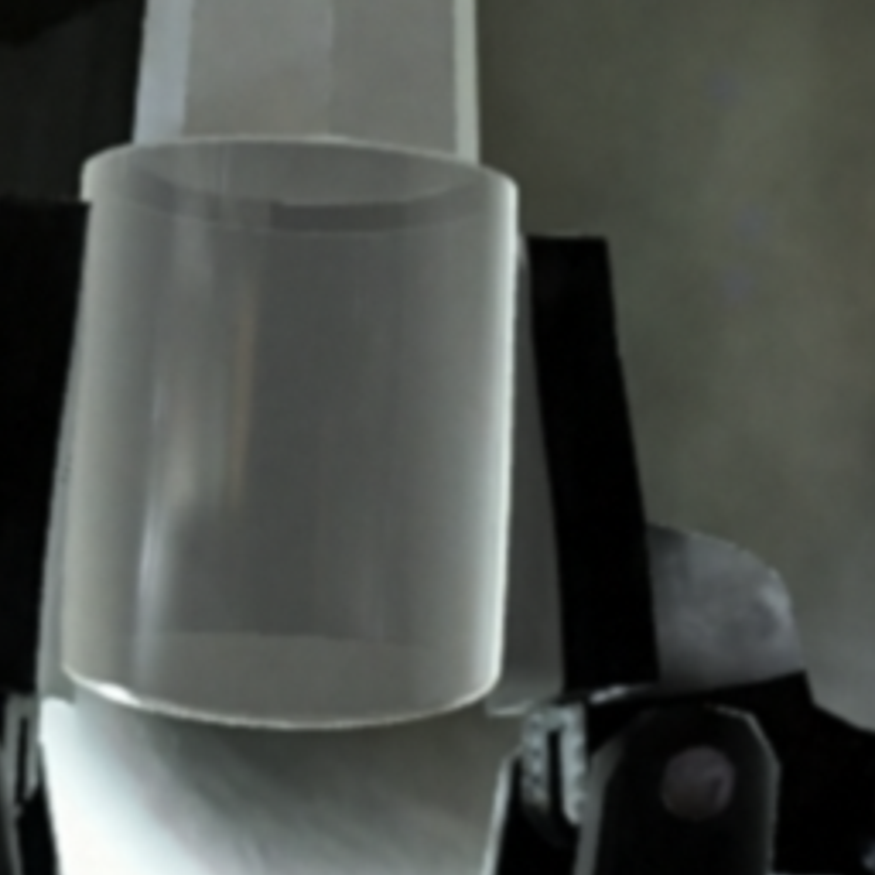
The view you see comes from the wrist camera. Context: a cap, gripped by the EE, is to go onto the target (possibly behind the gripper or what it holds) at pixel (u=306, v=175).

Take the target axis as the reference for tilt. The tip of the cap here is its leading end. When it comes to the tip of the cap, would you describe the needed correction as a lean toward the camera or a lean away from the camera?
Toward

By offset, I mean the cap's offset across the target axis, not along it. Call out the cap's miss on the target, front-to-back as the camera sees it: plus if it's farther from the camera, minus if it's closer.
-3 mm

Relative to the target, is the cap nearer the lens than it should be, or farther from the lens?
Nearer

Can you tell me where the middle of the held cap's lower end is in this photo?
[299, 194]

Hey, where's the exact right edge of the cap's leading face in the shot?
[512, 200]

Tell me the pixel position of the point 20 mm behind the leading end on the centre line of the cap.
[288, 431]

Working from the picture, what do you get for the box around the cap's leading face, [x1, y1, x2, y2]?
[84, 136, 515, 234]

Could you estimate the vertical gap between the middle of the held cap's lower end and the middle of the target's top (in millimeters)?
2

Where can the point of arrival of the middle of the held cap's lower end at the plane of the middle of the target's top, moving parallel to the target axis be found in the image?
[300, 168]

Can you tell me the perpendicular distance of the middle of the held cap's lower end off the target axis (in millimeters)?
3
